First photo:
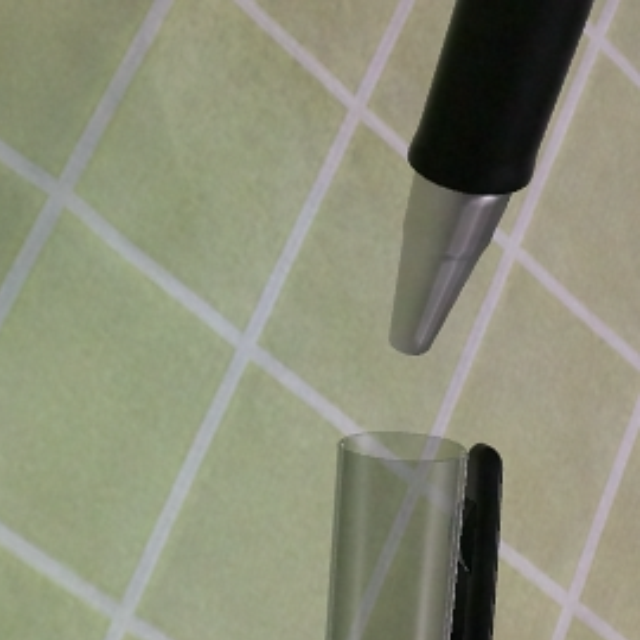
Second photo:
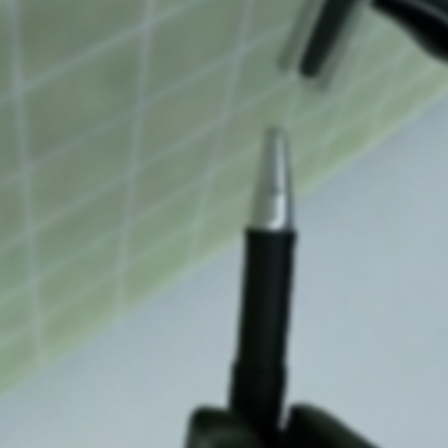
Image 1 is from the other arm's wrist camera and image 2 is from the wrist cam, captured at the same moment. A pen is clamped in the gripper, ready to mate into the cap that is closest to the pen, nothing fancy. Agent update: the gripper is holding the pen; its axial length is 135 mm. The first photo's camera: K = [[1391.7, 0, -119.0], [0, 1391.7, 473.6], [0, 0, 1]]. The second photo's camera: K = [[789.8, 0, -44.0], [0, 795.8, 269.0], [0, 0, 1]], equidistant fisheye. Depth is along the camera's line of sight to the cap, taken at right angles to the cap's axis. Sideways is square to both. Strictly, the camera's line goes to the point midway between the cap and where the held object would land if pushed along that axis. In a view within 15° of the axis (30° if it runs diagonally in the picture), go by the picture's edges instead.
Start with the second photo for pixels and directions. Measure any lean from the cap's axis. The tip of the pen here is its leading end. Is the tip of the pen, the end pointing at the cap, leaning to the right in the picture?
No
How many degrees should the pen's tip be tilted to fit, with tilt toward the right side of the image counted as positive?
25°
